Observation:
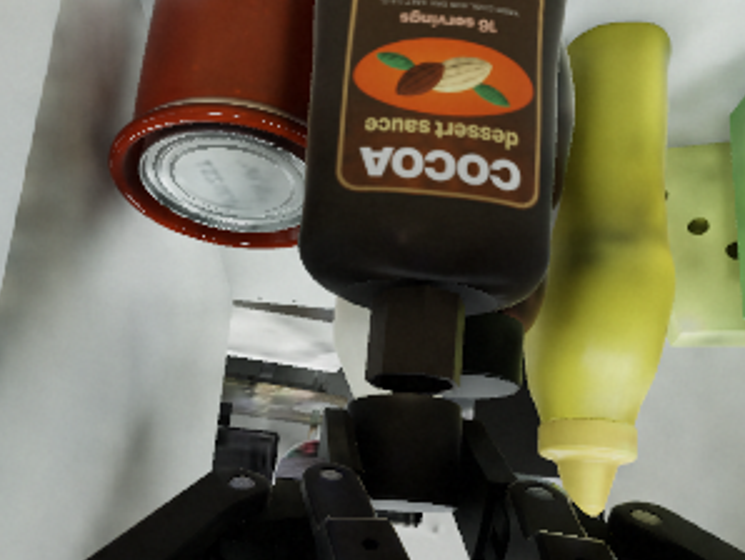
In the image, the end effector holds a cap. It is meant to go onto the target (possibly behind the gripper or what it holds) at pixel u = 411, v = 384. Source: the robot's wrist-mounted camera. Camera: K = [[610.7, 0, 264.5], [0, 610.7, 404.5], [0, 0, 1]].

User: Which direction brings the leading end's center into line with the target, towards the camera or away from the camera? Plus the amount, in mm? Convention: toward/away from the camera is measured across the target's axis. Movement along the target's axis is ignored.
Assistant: Hard to tell from this view: somewhere between 10.0 mm towards and 2.0 mm away. A closer look or another angle would help.

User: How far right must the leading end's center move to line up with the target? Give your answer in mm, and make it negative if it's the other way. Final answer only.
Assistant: 1.7

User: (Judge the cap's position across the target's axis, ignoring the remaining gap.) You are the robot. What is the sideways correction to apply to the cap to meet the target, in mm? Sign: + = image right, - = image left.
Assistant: +1.7 mm

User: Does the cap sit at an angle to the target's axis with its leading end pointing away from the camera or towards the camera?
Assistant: Away

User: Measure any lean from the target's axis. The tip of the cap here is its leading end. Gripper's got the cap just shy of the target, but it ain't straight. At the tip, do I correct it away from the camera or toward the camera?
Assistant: Toward

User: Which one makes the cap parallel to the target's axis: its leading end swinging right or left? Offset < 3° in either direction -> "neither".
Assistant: neither
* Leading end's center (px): [403, 407]
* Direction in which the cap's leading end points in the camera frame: [0.09, -0.97, 0.24]
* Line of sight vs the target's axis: 76.5°
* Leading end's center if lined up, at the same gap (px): [409, 407]
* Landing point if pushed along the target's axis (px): [404, 384]
